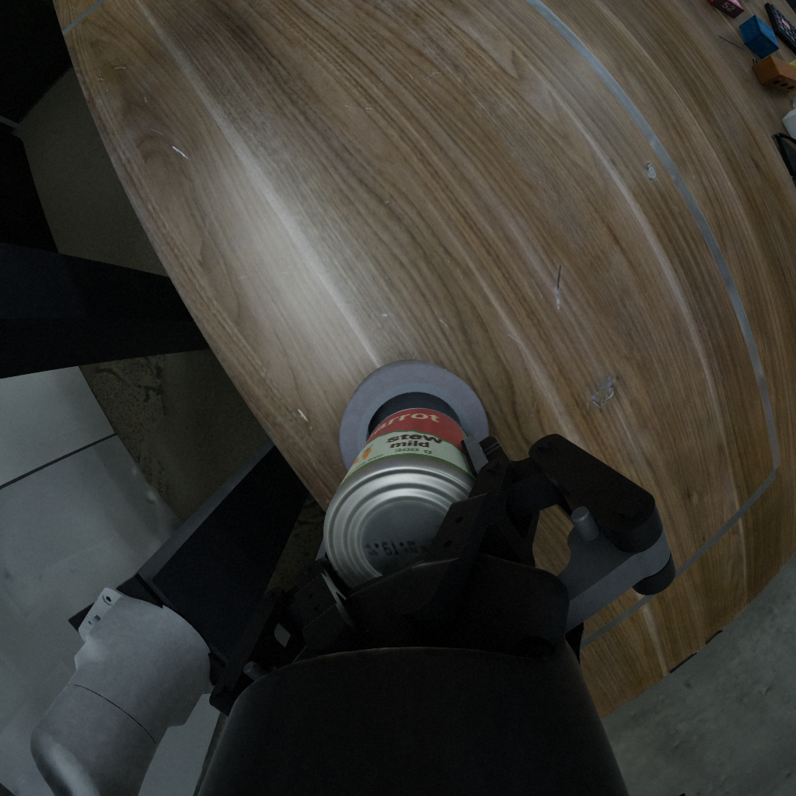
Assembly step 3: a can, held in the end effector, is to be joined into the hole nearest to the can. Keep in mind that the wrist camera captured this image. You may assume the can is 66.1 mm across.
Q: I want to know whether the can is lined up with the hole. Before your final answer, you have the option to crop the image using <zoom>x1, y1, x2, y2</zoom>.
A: <zoom>280, 300, 530, 550</zoom>
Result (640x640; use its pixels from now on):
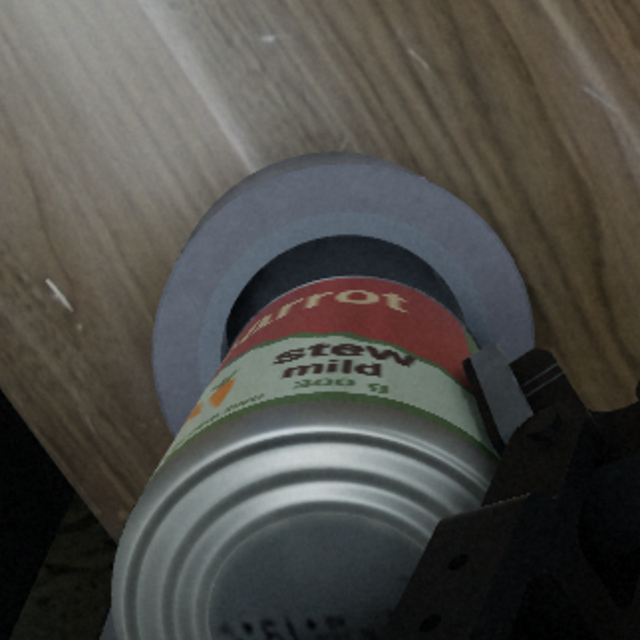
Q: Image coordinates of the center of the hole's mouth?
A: (346,359)
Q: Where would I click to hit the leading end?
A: (355,410)
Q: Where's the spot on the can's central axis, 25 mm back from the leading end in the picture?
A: (351,446)
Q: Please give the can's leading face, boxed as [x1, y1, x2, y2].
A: [216, 272, 494, 537]
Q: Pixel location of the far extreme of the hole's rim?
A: (377,470)
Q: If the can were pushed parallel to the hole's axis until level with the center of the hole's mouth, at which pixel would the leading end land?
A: (343,368)
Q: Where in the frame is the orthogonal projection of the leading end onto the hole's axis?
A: (358,399)
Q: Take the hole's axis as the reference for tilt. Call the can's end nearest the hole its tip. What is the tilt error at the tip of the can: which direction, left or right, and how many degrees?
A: Right, 6°
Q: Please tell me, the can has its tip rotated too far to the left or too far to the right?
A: Too far to the right.
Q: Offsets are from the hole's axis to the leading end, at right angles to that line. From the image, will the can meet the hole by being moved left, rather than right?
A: No
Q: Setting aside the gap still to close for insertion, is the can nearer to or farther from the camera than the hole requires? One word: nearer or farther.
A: farther
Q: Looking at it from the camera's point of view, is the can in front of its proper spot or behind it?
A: behind
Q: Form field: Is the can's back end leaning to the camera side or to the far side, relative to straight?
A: The back end leans 2° to the camera side.
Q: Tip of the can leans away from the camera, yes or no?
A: Yes
